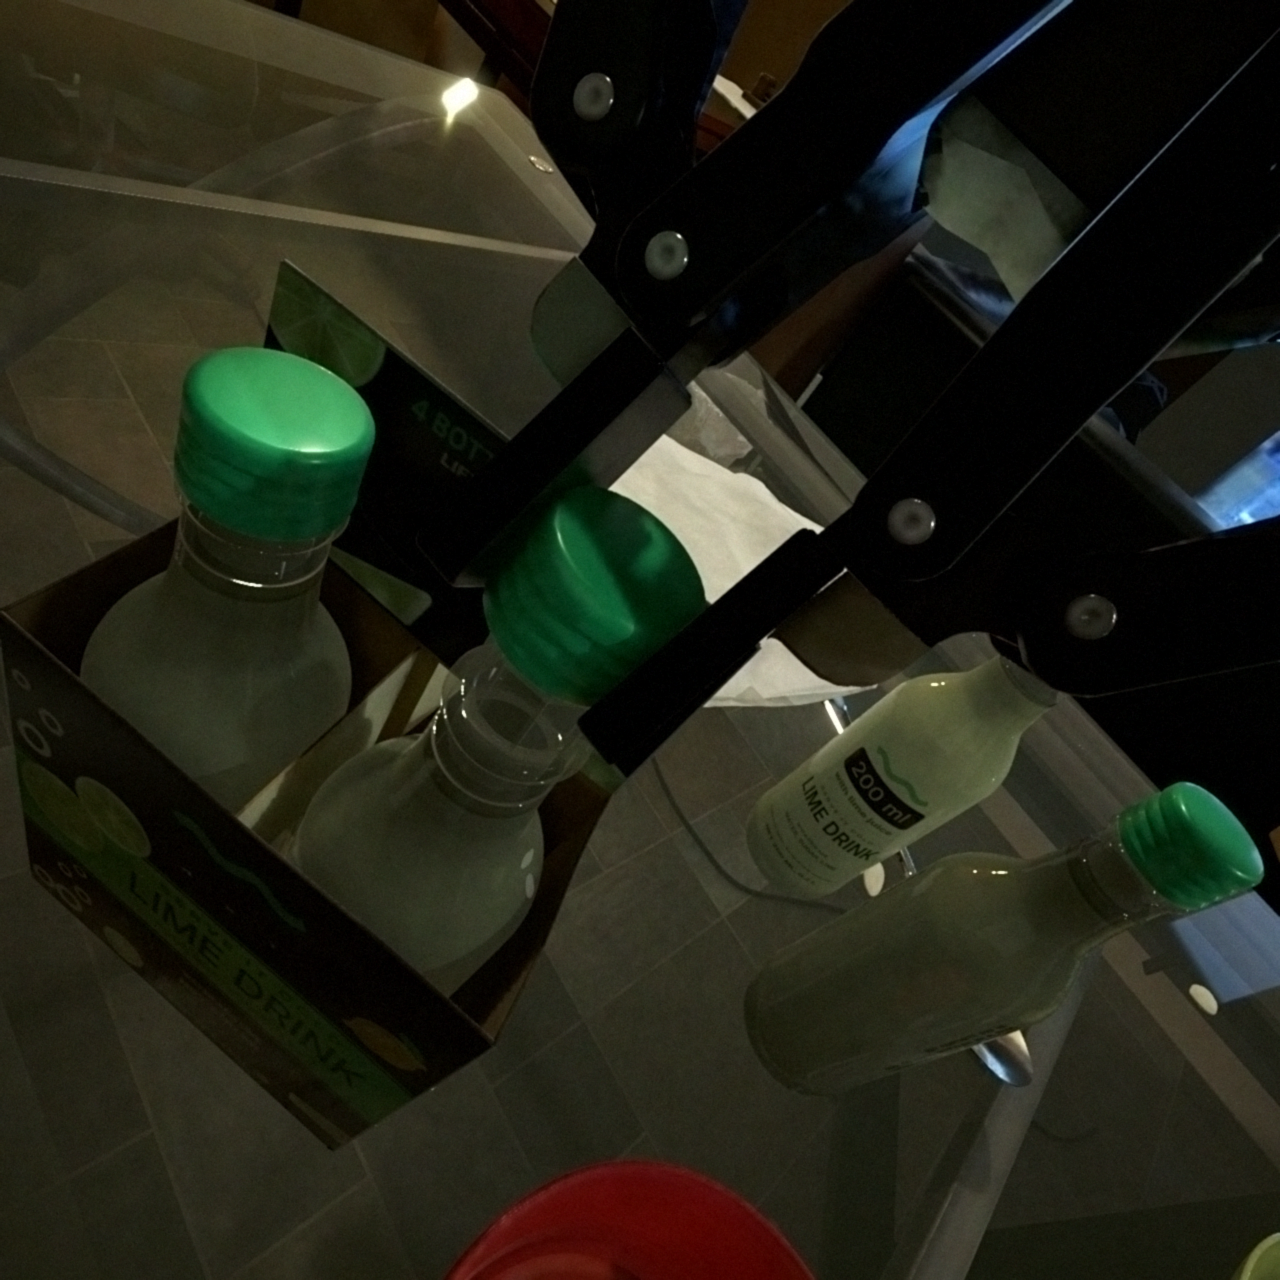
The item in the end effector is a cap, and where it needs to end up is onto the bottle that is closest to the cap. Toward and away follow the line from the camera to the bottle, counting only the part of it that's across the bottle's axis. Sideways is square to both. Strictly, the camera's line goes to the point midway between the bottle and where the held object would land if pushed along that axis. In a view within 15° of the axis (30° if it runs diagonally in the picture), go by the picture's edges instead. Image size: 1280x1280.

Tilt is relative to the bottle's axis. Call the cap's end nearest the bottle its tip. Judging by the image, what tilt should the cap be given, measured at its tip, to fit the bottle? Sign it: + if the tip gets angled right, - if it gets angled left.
7°
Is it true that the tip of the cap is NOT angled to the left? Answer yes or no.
no
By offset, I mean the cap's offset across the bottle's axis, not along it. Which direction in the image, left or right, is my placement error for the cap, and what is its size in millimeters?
Left, 2 mm
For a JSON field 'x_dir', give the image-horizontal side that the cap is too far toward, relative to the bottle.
left
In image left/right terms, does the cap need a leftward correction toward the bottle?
No
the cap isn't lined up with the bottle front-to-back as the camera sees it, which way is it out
forward, toward the camera
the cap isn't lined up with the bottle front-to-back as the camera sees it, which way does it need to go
back, away from the camera
